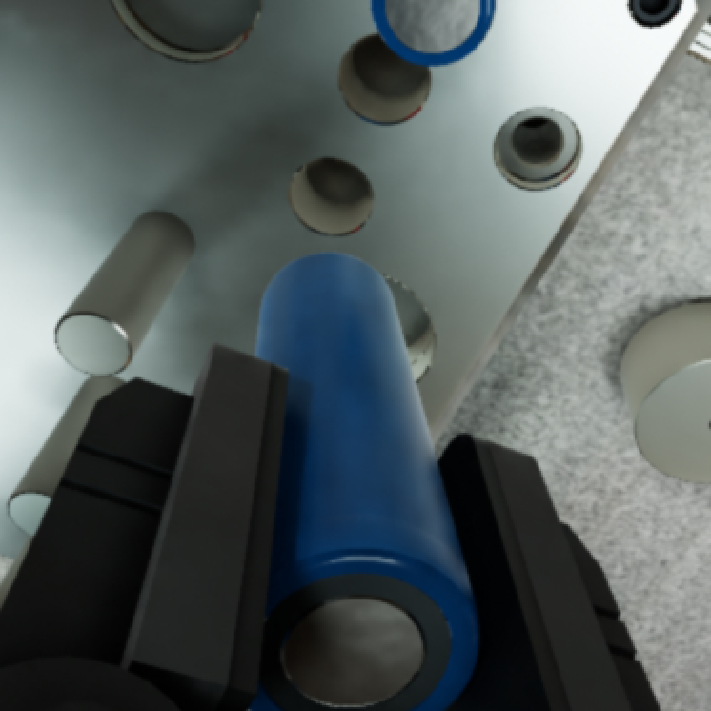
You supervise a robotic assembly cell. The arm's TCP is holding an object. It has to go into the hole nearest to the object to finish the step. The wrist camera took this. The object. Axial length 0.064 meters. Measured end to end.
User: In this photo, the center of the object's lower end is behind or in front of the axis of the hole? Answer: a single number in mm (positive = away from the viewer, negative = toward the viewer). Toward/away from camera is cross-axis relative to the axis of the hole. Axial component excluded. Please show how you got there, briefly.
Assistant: Leading end at [327, 313], hole at [384, 80]
Gap along the axis ≈ 80.1 mm
Pushed straight in, it lands at [385, 108]
Its miss has a component of 27.1 px away from the viewer
Scale that way ≈ 4.66 px/mm
Offset = 27.1 / 4.66 = 5.8 mm
Answer: 5.8
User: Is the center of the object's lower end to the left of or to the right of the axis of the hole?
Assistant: right
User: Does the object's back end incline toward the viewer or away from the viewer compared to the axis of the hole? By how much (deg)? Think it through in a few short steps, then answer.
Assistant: Leading end at [327, 313]
50 mm back along its center line: [345, 536]
If it were straight, that would be at [242, 617]
The difference has a component of 88.7 px toward the viewer
At about 7.77 px/mm, that's 88.7 / 7.77 = 11.4 mm
Its back end leans asin(11.4 / 50) = 13° that way, so its leading end points away from the viewer
Answer: toward, 13°
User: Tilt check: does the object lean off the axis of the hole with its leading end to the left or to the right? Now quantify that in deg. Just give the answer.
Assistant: left, 7°
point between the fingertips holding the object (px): [333, 524]
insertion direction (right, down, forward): [0.09, -0.55, 0.83]
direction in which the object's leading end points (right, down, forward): [-0.10, -0.38, 0.92]
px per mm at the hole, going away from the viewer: 4.7
